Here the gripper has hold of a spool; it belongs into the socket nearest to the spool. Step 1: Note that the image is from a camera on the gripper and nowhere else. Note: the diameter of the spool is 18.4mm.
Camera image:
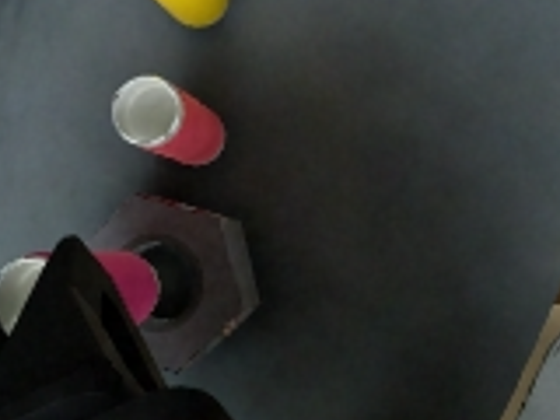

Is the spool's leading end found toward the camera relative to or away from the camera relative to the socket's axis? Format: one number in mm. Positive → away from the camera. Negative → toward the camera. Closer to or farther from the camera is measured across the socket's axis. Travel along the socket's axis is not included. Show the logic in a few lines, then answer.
Leading end at (126, 288), socket at (155, 283)
Gap along the axis ≈ 20.0 mm
Pushed straight in, it lands at (148, 285)
Its miss has a component of 7.2 px away from the camera
Scale that way ≈ 3.65 px/mm
Offset = 7.2 / 3.65 = 2.0 mm
So: +2.0
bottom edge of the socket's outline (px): (161, 323)
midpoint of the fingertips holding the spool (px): (52, 282)
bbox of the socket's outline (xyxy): [117, 242, 194, 323]
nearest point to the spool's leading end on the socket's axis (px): (134, 286)
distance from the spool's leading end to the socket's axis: 2.0 mm
